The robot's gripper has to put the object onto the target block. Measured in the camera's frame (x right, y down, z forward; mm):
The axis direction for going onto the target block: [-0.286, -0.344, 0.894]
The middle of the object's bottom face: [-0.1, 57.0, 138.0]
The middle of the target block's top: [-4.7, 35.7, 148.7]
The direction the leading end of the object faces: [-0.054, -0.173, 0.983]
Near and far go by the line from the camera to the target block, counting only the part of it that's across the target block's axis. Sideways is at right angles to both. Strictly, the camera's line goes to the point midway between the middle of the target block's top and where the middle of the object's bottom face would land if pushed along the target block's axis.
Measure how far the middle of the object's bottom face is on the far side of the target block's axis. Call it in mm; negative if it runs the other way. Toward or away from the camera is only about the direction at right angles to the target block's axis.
15.1

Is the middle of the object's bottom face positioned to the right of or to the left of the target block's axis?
left

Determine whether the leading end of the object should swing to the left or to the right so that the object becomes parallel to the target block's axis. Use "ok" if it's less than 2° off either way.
left

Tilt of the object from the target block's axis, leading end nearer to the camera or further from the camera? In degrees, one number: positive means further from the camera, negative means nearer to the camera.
15
